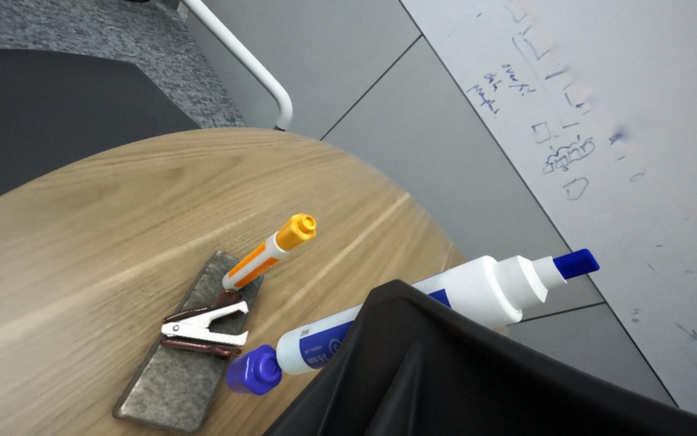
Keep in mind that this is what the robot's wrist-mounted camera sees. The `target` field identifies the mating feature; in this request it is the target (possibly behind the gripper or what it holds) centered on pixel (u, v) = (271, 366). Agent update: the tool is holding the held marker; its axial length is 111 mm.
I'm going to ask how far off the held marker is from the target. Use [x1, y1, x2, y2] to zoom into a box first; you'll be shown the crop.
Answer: [230, 290, 370, 430]
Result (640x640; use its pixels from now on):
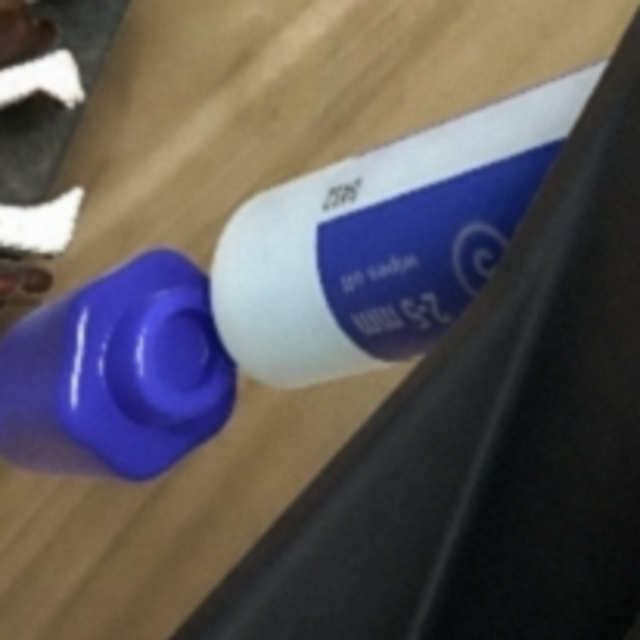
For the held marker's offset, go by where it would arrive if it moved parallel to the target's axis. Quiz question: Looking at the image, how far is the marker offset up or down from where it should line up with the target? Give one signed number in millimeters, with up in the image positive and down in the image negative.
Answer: +3.0 mm
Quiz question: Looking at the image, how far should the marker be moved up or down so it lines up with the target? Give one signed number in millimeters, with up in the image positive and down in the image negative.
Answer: -3.0 mm
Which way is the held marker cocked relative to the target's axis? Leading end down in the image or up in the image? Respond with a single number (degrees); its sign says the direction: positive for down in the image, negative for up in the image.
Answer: 0
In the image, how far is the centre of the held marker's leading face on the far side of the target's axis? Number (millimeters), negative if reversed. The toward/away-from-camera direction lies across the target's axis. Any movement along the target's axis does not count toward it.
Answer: 9.0
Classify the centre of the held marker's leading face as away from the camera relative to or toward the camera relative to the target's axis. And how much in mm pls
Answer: Away, 9.0 mm
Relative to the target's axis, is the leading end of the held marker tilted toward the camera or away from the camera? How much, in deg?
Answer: Toward, 4°
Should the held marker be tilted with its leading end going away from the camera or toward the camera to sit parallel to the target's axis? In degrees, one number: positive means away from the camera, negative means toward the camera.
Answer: 4
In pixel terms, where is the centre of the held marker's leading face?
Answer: (287, 284)
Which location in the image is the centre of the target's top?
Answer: (189, 349)
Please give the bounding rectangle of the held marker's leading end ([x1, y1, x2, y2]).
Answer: [208, 188, 359, 389]
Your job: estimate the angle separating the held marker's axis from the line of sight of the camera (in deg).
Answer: 36°
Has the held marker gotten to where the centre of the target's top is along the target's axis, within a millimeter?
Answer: No
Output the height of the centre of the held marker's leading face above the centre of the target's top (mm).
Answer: 3.6 mm
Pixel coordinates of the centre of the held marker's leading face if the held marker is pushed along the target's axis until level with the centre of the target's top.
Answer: (267, 291)
